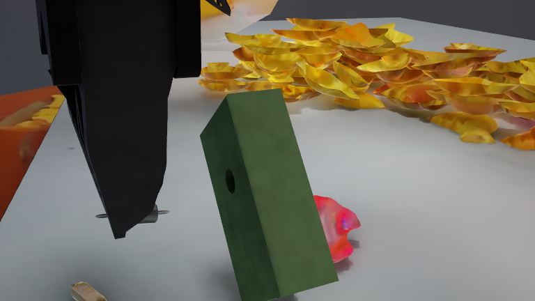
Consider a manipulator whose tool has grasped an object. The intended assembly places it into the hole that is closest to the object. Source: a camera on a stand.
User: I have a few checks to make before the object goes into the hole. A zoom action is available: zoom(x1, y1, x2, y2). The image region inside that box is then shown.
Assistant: zoom(40, 61, 280, 301)
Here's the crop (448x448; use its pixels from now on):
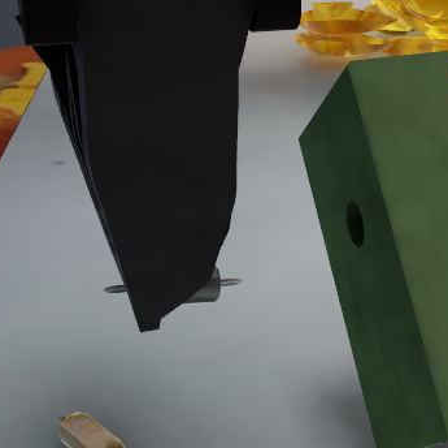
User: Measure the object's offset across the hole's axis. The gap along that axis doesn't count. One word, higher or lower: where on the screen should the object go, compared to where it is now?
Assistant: higher
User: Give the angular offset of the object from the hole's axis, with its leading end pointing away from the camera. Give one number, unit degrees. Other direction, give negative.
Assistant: +3
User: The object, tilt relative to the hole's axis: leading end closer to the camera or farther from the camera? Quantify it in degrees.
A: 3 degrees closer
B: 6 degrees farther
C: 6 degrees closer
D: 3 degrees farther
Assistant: D
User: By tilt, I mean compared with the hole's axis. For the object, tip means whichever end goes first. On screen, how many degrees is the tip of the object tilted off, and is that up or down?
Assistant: 7°, down
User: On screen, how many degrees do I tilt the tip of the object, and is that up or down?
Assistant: 7°, up
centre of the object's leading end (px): (243, 281)
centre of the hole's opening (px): (355, 223)
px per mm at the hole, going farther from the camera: 1.7
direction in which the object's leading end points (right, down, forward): [0.89, -0.01, 0.45]
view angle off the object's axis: 73 degrees
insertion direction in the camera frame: [0.90, -0.14, 0.42]
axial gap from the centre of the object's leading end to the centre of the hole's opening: 24.6 mm
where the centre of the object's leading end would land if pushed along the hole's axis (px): (360, 258)
